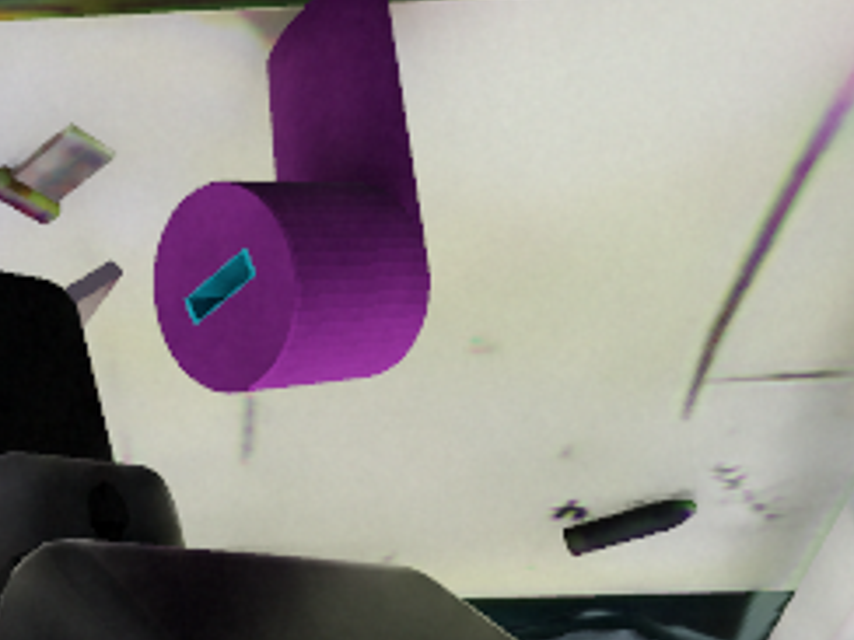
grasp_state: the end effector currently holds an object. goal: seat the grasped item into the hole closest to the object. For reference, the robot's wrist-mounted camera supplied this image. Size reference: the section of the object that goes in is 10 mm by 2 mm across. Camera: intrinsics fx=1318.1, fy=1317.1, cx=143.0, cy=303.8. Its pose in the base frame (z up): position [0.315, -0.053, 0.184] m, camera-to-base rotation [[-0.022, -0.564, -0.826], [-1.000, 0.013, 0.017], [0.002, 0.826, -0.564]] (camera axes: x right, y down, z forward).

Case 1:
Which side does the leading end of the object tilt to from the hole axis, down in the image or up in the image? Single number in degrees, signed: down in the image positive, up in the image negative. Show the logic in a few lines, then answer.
Leading end at [97, 295]
10 mm back along its center line: [40, 331]
If it were straight, that would be at [18, 299]
The difference has a component of 32.3 px down in the image
At about 9.81 px/mm, that's 32.3 / 9.81 = 3.3 mm
Its back end leans asin(3.3 / 10) = 19° that way, so its leading end points up in the image
Answer: -19
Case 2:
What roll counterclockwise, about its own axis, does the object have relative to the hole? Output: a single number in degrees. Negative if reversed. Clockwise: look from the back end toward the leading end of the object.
10
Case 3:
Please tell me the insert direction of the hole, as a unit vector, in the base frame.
[-0.51, -0.77, -0.39]
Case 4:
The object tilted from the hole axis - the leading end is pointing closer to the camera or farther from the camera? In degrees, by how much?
farther, 15°
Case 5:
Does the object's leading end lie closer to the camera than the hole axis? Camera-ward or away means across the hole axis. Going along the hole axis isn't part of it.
yes
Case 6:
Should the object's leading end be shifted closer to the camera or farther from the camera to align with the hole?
farther
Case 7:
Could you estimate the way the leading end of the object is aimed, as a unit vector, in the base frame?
[-0.43, -0.54, -0.73]
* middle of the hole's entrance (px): [219, 287]
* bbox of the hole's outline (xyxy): [188, 251, 252, 321]
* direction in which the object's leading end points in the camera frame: [0.55, -0.36, 0.75]
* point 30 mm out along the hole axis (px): [3, 298]
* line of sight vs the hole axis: 48°
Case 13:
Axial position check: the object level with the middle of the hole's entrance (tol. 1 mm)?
no
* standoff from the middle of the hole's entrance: 19.4 mm
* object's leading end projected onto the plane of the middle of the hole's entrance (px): [230, 288]
